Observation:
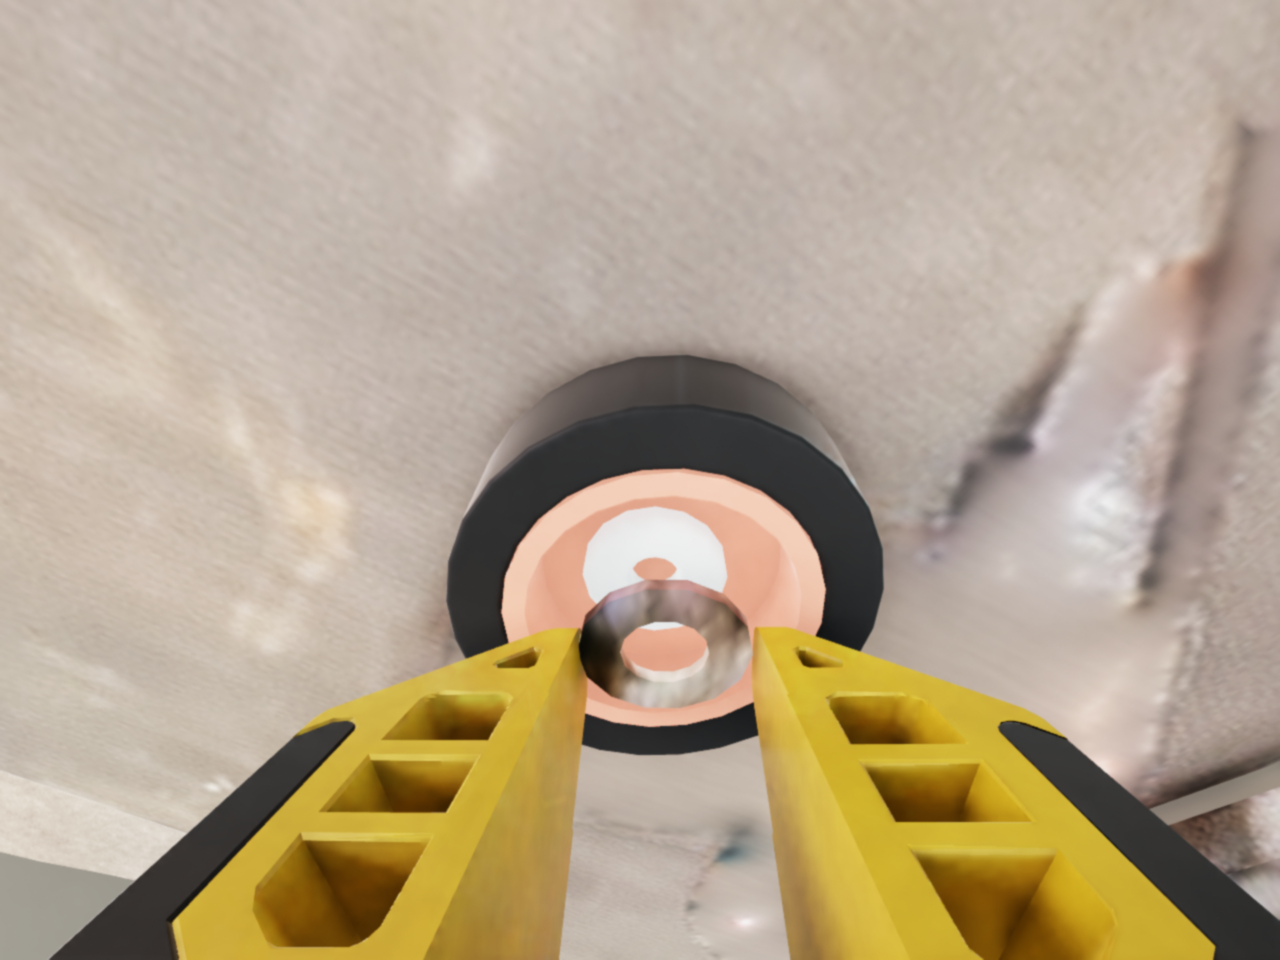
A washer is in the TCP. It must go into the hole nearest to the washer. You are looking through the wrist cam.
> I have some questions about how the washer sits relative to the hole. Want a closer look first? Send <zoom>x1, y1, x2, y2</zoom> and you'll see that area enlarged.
<zoom>460, 330, 1020, 890</zoom>
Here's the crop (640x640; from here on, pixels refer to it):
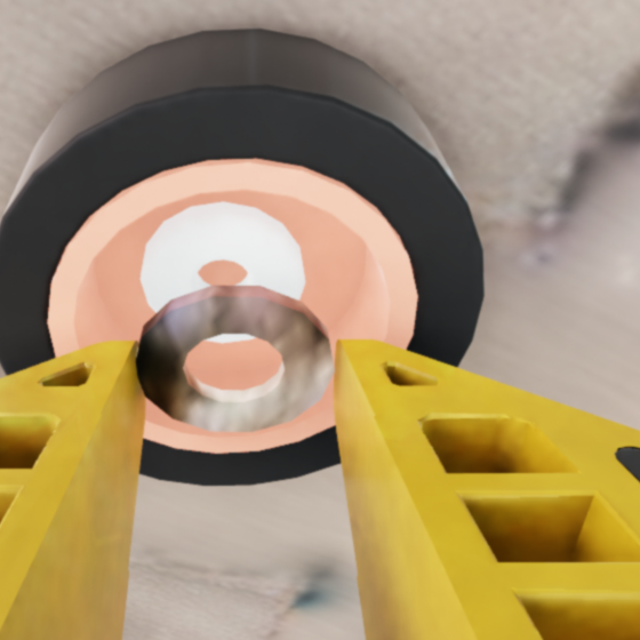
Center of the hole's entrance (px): x=228, y=328
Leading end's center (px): x=233, y=357
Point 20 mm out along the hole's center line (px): x=230, y=454
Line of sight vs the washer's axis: 47°
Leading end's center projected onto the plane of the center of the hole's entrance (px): x=233, y=337
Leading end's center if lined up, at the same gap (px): x=228, y=347
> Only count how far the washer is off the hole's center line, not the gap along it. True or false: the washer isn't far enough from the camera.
False
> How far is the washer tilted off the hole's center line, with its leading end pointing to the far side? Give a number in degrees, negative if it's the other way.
-1
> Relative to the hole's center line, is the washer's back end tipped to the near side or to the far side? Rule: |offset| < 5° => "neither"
neither
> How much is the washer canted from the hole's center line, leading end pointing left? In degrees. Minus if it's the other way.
-1
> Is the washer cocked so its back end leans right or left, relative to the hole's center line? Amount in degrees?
1° left
